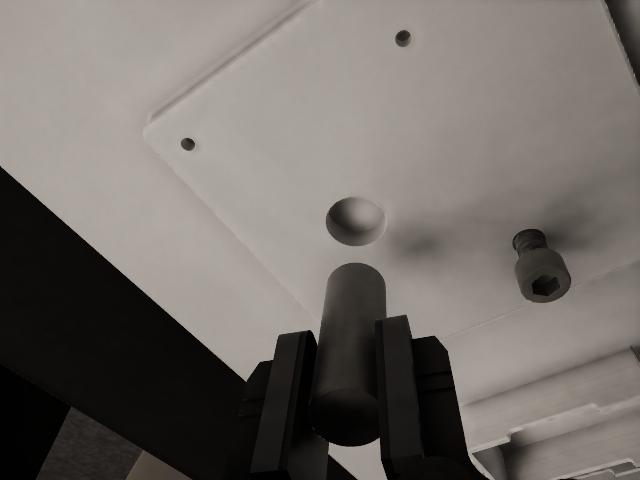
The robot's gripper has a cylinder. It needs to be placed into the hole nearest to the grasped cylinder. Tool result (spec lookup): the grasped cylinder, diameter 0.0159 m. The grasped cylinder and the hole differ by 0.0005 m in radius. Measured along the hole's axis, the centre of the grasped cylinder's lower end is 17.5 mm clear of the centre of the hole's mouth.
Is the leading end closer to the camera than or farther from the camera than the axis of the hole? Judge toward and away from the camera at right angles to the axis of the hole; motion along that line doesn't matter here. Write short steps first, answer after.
Leading end at (356, 287), hole at (356, 222)
Gap along the axis ≈ 17.5 mm
Pushed straight in, it lands at (357, 247)
Its miss has a component of 25.2 px farther from the camera
Scale that way ≈ 2.76 px/mm
Offset = 25.2 / 2.76 = 9.1 mm
Final answer: Farther
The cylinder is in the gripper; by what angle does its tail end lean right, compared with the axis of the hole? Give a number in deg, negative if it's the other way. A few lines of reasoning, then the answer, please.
Leading end at (356, 287)
30 mm back along its center line: (351, 356)
If it were straight, that would be at (354, 375)
The difference has a component of 2.5 px left
At about 4.42 px/mm, that's 2.5 / 4.42 = 0.6 mm
Its tail end leans asin(0.6 / 30) = 1° that way, so its leading end points right
Final answer: -1
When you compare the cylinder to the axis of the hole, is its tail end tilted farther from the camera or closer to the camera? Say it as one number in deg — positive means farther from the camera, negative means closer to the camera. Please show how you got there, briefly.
Leading end at (356, 287)
30 mm back along its center line: (351, 356)
If it were straight, that would be at (354, 375)
The difference has a component of 16.5 px closer to the camera
At about 2.93 px/mm, that's 16.5 / 2.93 = 5.6 mm
Its tail end leans asin(5.6 / 30) = 11° that way, so its leading end points farther from the camera
Final answer: -11
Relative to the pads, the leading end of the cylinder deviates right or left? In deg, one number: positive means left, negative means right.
0
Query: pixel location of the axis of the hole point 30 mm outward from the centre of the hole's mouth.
(354, 293)
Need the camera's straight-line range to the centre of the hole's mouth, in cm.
16.5 cm
